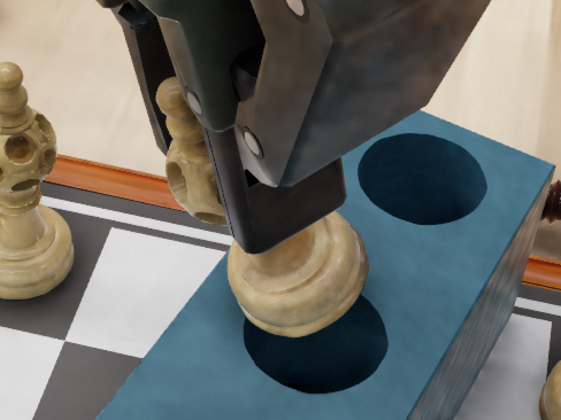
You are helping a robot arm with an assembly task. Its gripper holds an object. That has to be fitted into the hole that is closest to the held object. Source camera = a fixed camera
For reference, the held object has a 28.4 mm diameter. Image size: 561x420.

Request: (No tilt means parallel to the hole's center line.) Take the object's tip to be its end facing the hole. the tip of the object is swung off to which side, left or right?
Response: right

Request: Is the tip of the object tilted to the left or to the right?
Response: The tip is tilted to the right.

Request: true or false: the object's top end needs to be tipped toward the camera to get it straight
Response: false

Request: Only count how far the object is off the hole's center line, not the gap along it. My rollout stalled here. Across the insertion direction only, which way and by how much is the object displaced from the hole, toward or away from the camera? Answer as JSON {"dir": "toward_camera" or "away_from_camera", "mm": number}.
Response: {"dir": "away_from_camera", "mm": 9}

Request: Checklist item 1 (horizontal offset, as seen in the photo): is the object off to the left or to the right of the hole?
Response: Left
